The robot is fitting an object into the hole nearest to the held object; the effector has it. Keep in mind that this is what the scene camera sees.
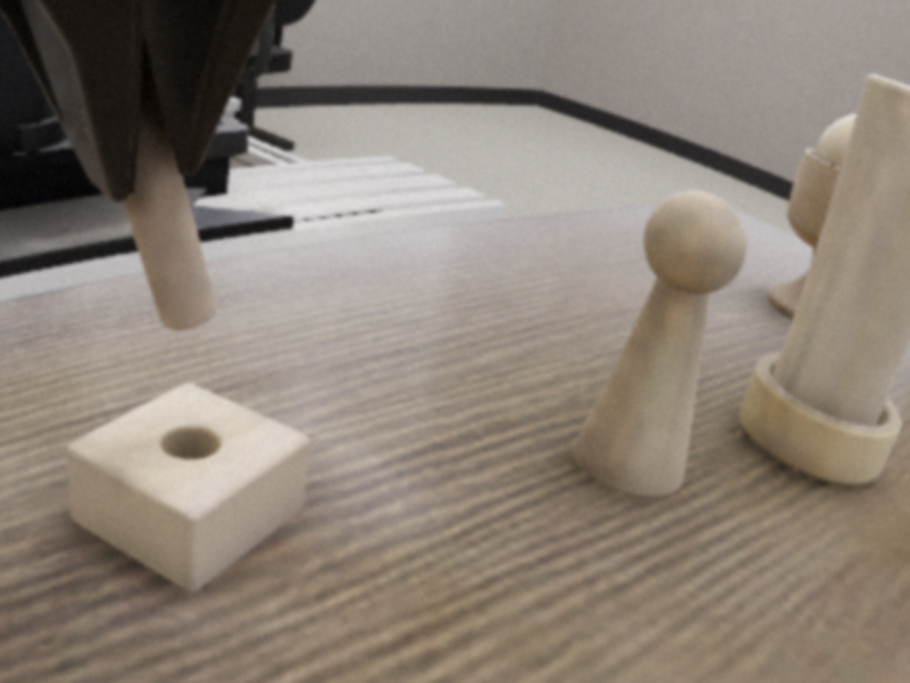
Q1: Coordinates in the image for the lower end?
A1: (189, 315)
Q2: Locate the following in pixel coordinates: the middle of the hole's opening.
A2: (190, 440)
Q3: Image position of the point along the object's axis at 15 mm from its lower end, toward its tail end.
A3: (164, 227)
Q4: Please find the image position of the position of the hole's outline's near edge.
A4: (190, 457)
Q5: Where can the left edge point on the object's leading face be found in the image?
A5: (161, 321)
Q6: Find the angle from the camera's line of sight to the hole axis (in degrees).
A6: 58°
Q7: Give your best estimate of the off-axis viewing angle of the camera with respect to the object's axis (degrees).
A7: 61°
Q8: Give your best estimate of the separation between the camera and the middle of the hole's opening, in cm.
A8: 14.7 cm
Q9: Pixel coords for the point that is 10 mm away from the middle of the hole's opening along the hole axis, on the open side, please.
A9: (191, 387)
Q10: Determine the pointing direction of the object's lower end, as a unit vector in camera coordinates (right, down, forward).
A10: [0.13, 0.73, 0.67]
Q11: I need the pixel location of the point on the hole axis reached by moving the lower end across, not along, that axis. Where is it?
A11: (193, 314)
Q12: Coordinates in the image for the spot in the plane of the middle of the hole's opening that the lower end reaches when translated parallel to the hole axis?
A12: (186, 442)
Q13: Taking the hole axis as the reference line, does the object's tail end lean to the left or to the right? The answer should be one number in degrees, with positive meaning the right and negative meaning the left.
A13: -16
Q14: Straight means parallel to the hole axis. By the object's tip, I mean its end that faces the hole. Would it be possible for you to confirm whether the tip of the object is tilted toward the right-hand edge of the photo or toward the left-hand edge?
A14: It is tilted toward the right-hand edge.
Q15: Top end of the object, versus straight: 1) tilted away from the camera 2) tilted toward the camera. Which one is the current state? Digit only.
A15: 2
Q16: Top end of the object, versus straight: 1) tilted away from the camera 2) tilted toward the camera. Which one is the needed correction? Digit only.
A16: 1
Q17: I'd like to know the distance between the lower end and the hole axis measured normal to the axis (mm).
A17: 0.9 mm
